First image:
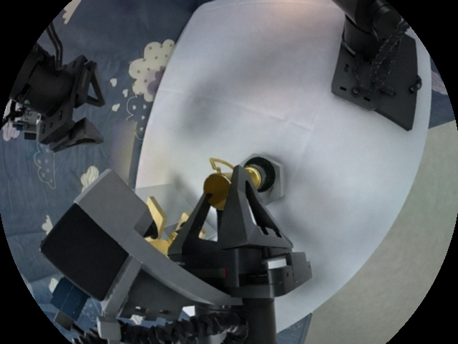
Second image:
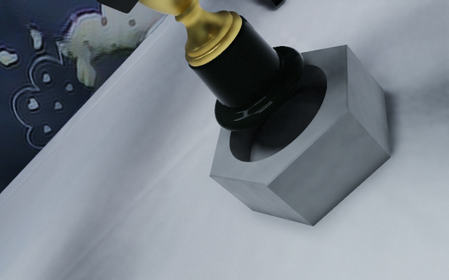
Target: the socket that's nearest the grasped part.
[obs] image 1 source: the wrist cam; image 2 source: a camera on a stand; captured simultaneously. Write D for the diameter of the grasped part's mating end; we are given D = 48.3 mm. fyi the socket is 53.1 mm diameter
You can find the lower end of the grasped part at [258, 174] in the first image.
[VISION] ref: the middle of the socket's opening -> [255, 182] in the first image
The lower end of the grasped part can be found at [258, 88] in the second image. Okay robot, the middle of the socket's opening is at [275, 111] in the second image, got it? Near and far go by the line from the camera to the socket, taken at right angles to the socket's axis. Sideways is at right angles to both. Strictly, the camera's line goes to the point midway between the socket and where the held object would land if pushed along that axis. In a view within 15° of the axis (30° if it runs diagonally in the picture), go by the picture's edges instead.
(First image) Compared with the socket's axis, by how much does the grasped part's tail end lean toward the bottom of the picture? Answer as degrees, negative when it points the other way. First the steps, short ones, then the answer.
Leading end at [258, 174]
50 mm back along its center line: [242, 181]
If it were straight, that would be at [241, 178]
The difference has a component of 3.4 px toward the bottom of the picture
At about 0.94 px/mm, that's 3.4 / 0.94 = 3.6 mm
Its tail end leans asin(3.6 / 50) = 4° that way, so its leading end points toward the top of the picture
Final answer: +4
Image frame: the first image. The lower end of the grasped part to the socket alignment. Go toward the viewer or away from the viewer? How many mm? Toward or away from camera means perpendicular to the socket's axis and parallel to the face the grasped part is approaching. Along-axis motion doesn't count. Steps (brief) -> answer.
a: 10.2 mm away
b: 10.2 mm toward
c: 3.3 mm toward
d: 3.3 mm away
The first image: leading end at [258, 174], socket at [255, 182]
The second image: leading end at [258, 88], socket at [275, 111]
Let g be the gap along the axis, d the offset away from the first image's camera, and s the offset downward in the first image
s ≈ -9.0 mm
In the first image it looks -7.0 mm out along the axis: 0.4 g + 0.91 d + 0.05 s = -7.0
In the second image it looks 12.7 mm out along the axis: 0.87 g - 0.32 d - 0.38 s = 12.7
Solving: g = 6.9 mm, d = -10.2 mm
Final answer: a
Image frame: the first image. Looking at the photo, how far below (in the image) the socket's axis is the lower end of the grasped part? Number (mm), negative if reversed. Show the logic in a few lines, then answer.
Leading end at [258, 174], socket at [255, 182]
Gap along the axis ≈ 6.9 mm
Pushed straight in, it lands at [260, 174]
Its miss has a component of 6.5 px toward the top of the picture
Scale that way ≈ 0.72 px/mm
Offset = 6.5 / 0.72 = 9.0 mm
Final answer: -9.0
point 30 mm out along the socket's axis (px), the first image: [246, 185]
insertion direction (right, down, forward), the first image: [0.53, -0.06, 0.85]
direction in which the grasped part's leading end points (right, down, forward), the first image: [0.51, -0.13, 0.85]
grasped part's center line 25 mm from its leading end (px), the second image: [224, 50]
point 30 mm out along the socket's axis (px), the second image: [229, 66]
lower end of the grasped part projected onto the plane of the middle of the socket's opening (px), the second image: [267, 98]
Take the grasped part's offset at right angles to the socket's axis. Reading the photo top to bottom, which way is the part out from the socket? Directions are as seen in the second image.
Toward the top
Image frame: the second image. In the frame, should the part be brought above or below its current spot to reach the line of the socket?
Below
